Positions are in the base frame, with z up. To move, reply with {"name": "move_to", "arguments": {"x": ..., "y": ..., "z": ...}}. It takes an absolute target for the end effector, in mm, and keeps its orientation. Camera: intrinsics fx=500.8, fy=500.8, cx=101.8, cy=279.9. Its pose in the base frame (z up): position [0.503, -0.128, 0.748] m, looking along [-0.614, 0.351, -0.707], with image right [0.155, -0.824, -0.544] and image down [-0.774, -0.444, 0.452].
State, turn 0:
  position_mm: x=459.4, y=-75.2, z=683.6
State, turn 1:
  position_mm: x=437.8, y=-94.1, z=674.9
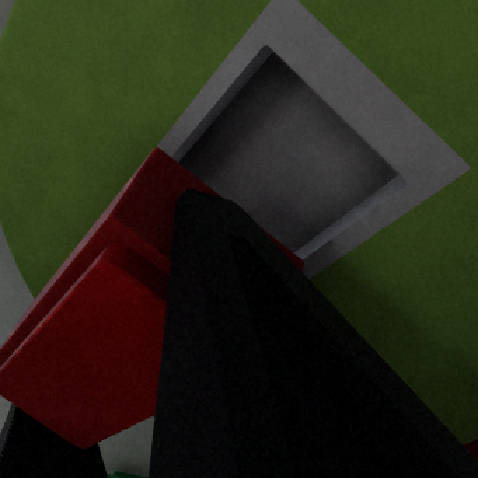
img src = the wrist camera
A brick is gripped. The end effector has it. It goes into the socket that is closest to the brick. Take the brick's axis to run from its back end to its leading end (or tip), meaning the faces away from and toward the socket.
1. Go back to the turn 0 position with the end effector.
{"name": "move_to", "arguments": {"x": 459.4, "y": -75.2, "z": 683.6}}
